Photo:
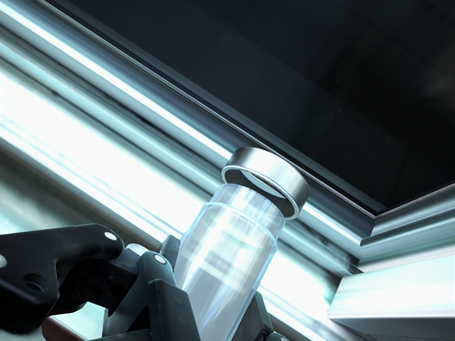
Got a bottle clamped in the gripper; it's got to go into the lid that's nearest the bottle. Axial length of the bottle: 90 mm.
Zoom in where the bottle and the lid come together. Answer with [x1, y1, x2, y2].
[80, 91, 330, 341]
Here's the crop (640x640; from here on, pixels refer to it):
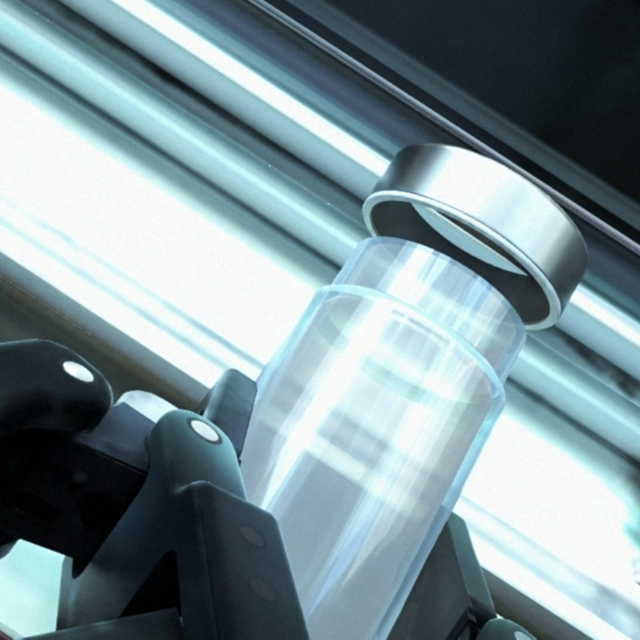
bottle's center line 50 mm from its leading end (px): [308, 523]
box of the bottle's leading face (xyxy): [354, 235, 526, 353]
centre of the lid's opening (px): [457, 264]
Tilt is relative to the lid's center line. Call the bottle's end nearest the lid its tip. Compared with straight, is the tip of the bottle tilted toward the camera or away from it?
The tip is tilted 5° away from the camera.
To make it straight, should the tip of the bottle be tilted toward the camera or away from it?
The tip should be tilted 5° toward the camera.
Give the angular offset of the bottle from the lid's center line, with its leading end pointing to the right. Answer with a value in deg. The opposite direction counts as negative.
-1
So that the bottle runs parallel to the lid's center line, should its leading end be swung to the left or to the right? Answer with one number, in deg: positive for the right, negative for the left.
1
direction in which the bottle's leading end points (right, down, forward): [0.48, -0.76, 0.44]
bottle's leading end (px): [437, 297]
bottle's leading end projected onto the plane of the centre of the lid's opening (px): [453, 272]
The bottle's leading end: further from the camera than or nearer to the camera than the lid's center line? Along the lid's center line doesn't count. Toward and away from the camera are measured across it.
further
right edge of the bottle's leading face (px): [522, 346]
